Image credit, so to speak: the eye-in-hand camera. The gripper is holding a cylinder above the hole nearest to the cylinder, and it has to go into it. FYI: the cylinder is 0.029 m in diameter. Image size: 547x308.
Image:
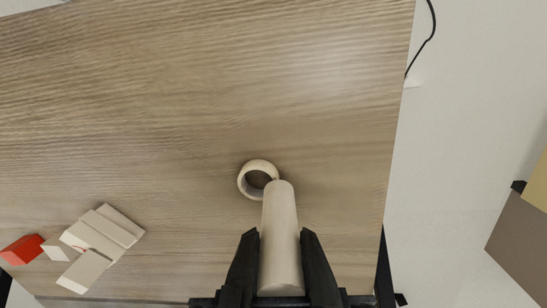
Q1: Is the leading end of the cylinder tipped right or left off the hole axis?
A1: Left
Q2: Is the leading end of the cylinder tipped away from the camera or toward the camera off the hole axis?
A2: Toward
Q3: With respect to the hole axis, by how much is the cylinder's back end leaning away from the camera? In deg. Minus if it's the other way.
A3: +3
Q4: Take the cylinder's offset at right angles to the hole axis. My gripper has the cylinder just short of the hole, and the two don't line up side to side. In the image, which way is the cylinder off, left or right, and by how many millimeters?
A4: Right, 22.0 mm
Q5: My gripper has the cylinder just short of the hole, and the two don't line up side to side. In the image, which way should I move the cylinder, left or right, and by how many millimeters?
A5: Left, 22.0 mm
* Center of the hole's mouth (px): [257, 184]
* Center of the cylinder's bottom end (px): [278, 191]
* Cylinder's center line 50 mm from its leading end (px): [279, 236]
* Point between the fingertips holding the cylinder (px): [279, 236]
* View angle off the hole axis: 36 degrees
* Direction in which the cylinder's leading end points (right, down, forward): [0.01, -0.51, 0.86]
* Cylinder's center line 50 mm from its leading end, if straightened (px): [273, 232]
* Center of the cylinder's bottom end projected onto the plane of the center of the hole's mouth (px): [278, 189]
